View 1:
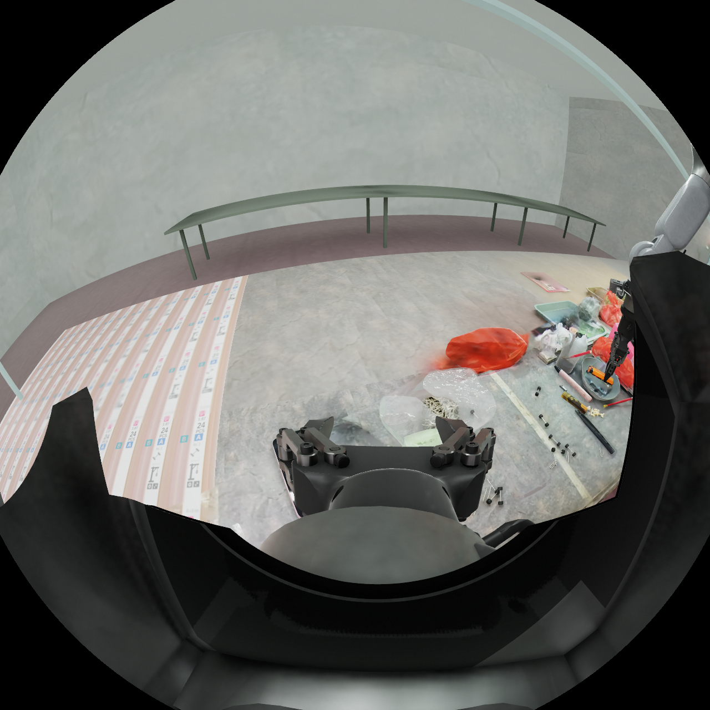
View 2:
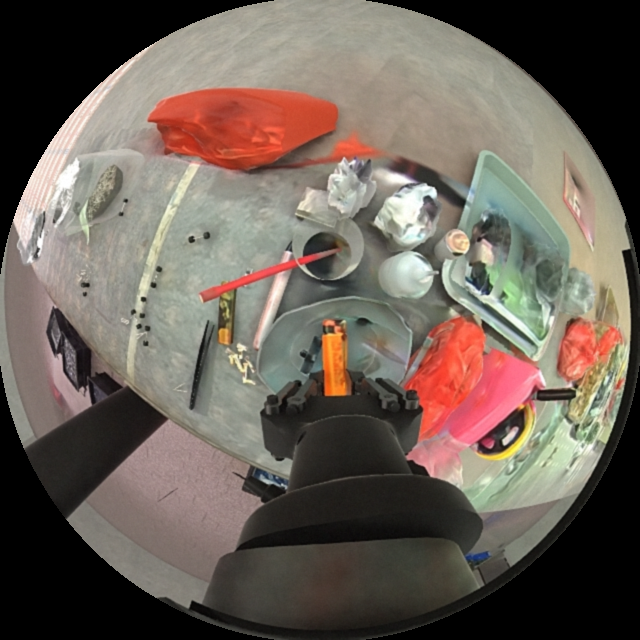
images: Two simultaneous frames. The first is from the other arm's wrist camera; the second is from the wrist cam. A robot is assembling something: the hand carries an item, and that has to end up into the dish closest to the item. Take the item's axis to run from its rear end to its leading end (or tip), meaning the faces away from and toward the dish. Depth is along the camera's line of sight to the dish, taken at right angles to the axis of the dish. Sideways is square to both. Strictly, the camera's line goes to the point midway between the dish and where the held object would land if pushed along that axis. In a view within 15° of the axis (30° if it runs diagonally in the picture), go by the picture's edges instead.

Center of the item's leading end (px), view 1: (600,376)
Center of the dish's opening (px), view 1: (600,377)
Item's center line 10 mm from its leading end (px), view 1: (601,373)
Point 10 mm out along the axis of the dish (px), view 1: (602,374)
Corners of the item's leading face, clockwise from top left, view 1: (588,367), (612,381), (611,386), (587,371)
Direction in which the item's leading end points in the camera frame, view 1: [0.04, 0.77, 0.64]
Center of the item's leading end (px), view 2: (334,358)
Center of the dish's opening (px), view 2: (335,359)
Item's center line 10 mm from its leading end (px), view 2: (335,361)
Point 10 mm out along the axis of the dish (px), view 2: (335,362)
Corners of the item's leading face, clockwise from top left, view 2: (322,319), (346,318), (345,393), (323,393)
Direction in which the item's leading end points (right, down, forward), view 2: [0.03, -0.15, 0.99]
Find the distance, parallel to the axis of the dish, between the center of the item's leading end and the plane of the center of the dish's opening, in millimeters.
Can't tell exactly at this size: roughly 0 to 3 mm. A closer look would help.
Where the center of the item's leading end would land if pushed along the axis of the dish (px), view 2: (334,358)
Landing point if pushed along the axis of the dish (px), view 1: (600,376)
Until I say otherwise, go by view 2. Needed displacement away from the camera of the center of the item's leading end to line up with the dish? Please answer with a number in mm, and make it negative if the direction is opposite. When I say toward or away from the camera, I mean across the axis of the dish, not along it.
1.4
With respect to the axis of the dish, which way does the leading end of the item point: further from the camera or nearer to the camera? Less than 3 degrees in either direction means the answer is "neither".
neither
